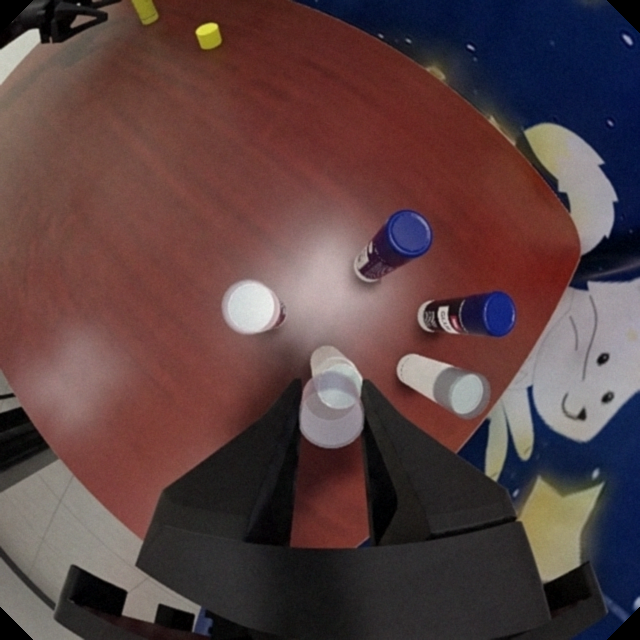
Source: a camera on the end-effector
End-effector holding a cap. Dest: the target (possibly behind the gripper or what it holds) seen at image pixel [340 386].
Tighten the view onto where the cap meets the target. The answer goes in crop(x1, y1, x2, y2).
crop(270, 330, 410, 470)
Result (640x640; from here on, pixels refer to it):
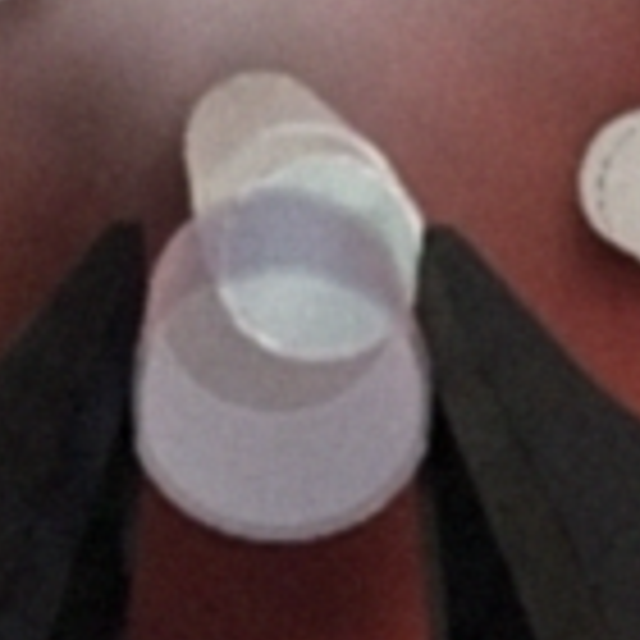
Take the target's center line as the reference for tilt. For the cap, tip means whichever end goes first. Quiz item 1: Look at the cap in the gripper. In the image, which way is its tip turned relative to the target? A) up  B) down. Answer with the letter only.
A
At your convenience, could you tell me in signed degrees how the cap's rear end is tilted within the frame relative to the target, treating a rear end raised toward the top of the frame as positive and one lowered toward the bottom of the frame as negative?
-6°
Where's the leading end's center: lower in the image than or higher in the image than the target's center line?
Lower
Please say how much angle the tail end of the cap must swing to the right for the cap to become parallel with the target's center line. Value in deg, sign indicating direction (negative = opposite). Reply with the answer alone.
+4
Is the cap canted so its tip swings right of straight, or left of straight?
Right
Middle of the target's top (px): x=322, y=260
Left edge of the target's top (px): x=214, y=262
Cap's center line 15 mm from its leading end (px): x=280, y=366
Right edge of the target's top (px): x=428, y=257
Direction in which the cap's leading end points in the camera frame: [0.02, -0.10, 1.00]
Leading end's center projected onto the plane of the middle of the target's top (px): x=270, y=287
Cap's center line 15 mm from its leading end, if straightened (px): x=292, y=351
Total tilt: 7°
